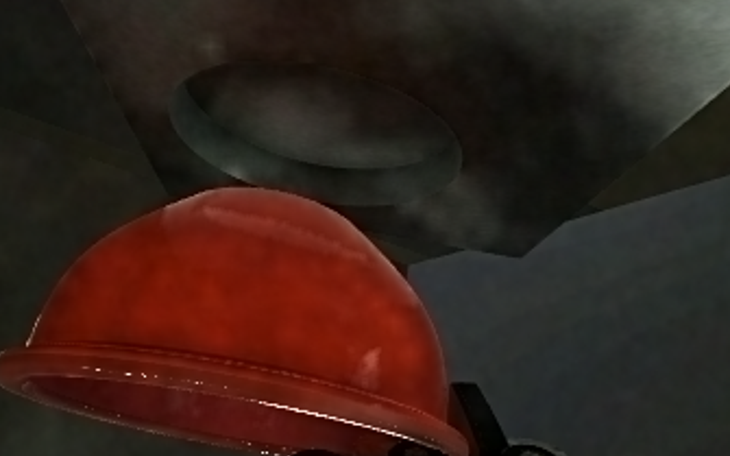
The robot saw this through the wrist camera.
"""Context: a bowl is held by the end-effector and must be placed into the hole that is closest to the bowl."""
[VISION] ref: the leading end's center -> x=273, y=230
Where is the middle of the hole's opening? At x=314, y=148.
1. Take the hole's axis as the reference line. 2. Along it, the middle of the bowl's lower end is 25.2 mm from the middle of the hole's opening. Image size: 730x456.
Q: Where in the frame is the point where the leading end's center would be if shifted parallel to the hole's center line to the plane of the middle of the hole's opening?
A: x=291, y=144
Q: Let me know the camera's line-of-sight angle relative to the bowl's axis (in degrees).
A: 66 deg
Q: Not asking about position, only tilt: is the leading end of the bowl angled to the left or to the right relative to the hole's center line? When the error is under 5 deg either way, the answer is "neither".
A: neither
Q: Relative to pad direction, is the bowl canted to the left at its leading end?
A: no
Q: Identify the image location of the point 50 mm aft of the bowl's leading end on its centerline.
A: x=236, y=417
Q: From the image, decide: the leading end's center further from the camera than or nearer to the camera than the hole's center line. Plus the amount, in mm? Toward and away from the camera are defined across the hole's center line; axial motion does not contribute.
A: further, 1 mm
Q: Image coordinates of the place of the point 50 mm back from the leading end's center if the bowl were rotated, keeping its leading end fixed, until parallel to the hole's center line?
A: x=234, y=419
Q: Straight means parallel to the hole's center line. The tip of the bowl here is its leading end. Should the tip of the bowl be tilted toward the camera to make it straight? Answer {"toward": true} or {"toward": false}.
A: {"toward": true}
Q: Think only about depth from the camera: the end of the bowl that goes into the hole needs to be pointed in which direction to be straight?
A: Toward the camera
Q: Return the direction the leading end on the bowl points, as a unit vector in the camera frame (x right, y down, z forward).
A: [0.16, -0.93, 0.33]
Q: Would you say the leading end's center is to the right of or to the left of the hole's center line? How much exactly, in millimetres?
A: left, 6 mm
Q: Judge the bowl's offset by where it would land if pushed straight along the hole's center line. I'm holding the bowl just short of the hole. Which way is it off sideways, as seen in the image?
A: Left.
